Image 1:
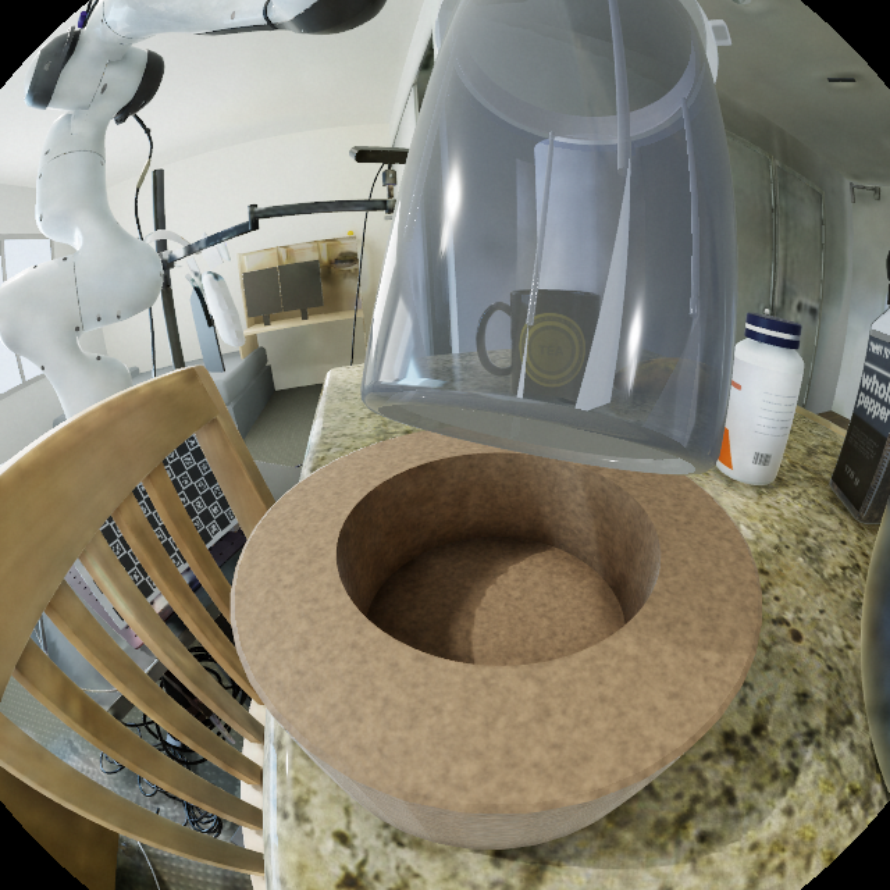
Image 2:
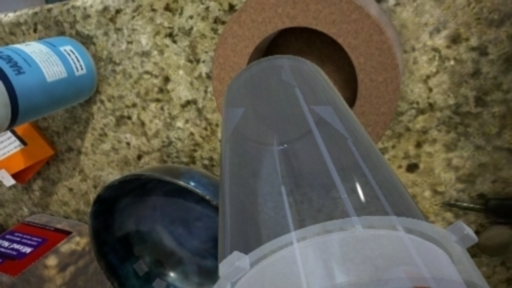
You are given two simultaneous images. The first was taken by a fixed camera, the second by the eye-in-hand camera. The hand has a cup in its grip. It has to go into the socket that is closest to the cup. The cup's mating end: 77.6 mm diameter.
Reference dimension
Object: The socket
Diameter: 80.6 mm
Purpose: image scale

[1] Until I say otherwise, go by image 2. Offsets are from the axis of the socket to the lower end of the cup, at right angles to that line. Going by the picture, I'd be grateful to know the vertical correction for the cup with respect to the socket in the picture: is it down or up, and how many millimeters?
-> Up, 5.9 mm

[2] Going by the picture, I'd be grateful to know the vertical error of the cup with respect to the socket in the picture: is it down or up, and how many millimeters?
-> Down, 5.9 mm

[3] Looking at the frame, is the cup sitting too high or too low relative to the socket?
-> Too low

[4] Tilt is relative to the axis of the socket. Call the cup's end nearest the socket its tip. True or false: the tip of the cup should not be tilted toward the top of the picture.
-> True

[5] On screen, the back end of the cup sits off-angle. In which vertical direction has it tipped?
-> Down

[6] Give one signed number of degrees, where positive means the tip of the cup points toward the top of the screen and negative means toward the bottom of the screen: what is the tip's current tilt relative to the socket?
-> 16

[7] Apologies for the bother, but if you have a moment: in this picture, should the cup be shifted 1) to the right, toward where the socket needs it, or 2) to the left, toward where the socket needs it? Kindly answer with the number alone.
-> 1

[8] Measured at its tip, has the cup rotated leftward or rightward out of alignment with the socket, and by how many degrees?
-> Leftward, 27°

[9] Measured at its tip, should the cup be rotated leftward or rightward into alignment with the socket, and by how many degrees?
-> Rightward, 27°
